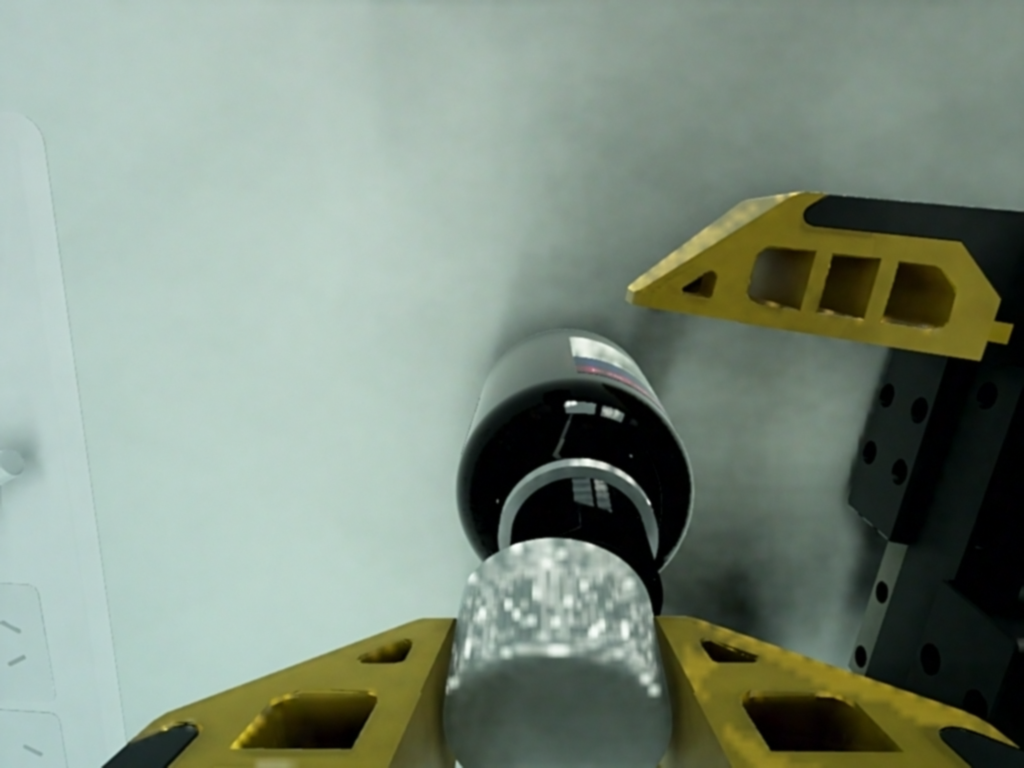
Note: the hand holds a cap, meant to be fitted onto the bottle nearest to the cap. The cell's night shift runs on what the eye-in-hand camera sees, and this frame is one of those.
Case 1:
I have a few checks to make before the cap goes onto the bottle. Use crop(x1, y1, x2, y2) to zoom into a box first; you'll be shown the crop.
crop(350, 388, 730, 768)
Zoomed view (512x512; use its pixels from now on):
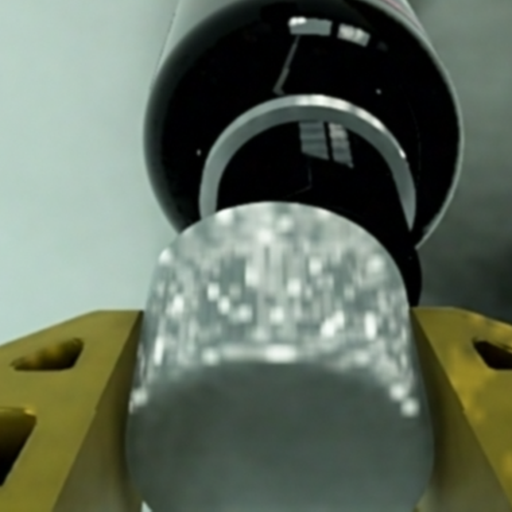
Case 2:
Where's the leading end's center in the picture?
[275, 307]
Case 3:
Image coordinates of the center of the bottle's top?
[314, 283]
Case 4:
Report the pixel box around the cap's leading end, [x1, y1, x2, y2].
[146, 201, 405, 401]
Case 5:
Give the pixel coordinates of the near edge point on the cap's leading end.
[267, 200]
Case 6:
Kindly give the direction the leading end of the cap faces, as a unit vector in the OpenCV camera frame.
[0.04, -0.41, 0.91]
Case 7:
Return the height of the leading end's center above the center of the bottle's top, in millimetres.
4 mm
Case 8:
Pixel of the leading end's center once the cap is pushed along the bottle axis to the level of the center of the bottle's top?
[274, 287]
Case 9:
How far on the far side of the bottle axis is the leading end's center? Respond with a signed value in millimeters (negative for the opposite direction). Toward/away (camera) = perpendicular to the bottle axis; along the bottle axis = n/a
0
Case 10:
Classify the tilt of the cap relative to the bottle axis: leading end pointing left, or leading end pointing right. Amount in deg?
Right, 1°
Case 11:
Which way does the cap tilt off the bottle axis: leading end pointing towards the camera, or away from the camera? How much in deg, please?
Towards, 9°
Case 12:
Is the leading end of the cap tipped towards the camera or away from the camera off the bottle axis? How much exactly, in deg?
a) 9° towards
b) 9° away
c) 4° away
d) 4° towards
a
